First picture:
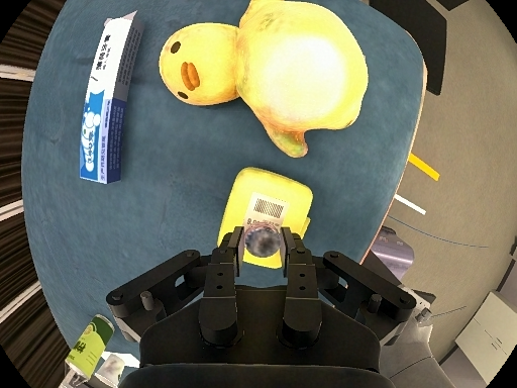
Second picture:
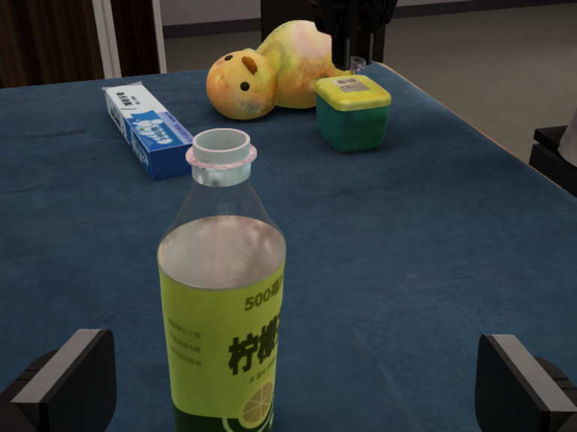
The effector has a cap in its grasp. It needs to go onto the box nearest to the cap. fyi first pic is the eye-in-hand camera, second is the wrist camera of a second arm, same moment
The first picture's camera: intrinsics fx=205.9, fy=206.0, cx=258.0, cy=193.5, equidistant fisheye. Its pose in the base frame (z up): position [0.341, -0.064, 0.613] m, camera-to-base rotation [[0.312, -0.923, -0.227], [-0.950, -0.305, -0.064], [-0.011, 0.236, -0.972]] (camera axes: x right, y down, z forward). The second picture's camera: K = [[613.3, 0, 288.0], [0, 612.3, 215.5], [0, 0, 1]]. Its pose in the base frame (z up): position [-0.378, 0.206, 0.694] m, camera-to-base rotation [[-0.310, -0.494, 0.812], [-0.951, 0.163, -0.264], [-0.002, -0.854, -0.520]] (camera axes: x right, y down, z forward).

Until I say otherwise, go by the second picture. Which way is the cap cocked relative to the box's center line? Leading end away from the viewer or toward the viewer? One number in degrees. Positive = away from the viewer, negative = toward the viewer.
3.8

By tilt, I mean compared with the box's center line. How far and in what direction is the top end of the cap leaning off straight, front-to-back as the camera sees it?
3.8° toward the camera

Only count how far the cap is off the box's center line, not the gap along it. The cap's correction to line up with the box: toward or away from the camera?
Away

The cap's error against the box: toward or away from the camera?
Toward
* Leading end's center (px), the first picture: (262, 237)
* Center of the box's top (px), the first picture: (263, 225)
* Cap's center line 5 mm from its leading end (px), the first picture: (261, 241)
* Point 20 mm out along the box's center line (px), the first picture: (263, 234)
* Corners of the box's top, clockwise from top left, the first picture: (243, 175), (309, 197), (280, 266), (221, 249)
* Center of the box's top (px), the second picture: (352, 85)
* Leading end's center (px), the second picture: (353, 66)
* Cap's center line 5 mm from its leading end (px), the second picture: (353, 62)
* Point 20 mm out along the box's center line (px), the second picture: (353, 69)
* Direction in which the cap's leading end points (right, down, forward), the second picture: [-0.02, 0.82, 0.58]
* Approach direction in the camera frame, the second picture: [0.00, 0.85, 0.52]
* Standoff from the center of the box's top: 23.3 mm
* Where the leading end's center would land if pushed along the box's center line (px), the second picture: (352, 85)
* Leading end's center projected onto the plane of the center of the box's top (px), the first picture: (261, 226)
